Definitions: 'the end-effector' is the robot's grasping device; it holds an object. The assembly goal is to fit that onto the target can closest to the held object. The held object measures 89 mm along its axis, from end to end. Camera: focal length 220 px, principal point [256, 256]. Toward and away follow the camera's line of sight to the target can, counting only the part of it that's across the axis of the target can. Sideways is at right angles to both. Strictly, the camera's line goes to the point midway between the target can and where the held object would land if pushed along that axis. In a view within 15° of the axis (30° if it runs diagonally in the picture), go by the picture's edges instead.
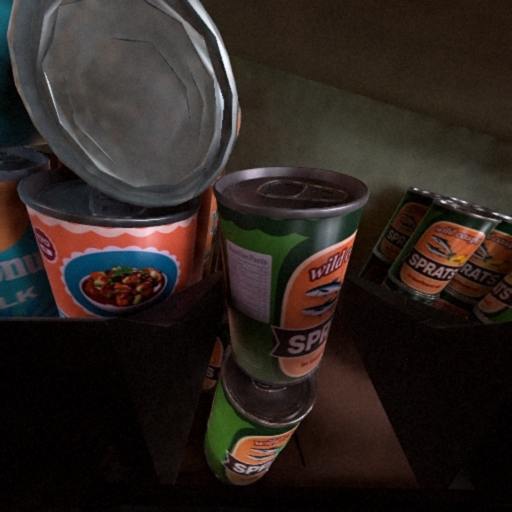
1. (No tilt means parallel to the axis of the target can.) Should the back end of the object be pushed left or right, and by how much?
Right, 11°

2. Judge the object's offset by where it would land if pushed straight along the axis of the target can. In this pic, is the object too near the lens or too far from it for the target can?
Too far

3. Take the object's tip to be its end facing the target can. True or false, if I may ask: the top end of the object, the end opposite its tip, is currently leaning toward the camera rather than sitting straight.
True

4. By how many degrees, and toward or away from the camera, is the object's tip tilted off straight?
8 degrees, away from the camera.
